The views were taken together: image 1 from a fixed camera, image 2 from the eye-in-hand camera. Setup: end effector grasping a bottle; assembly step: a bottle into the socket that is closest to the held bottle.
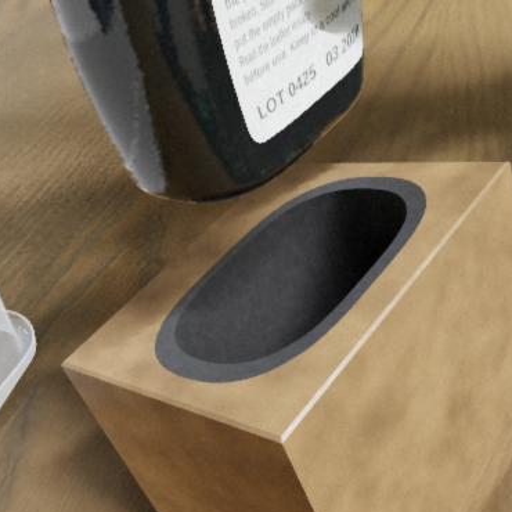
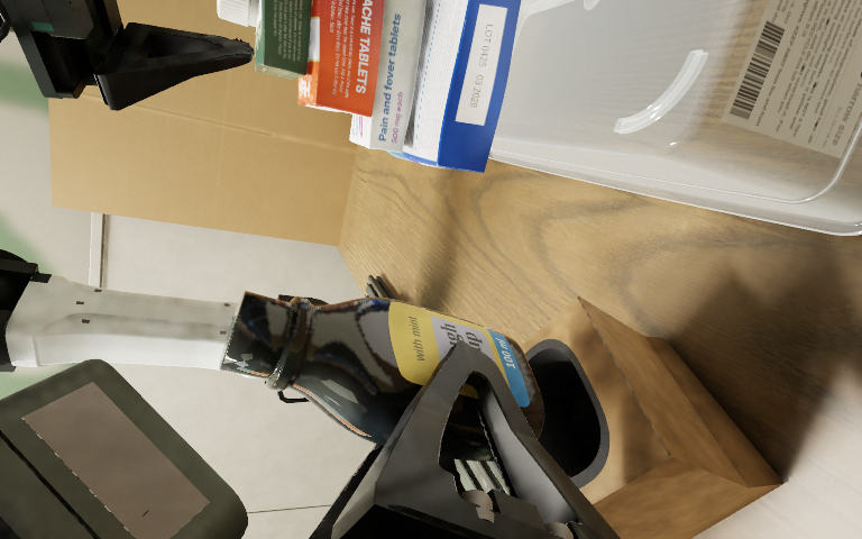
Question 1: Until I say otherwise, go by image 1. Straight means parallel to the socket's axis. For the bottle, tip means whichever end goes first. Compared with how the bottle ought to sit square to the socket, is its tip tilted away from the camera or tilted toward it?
Away from the camera

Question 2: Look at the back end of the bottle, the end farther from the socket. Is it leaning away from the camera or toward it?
Toward it

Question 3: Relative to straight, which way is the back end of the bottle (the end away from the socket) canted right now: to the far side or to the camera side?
Camera side

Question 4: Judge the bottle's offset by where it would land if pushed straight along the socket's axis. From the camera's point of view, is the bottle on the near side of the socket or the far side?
The far side.

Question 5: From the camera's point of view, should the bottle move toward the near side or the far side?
Toward the near side.

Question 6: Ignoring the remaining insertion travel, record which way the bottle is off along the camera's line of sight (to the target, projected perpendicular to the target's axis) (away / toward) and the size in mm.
Away, 2.4 mm

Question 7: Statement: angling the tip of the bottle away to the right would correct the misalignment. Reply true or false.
true

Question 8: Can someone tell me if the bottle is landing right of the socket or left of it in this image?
It's landing right of it.

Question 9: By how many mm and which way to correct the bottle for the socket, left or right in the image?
1.9 mm left

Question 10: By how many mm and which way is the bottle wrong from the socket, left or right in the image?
1.9 mm right
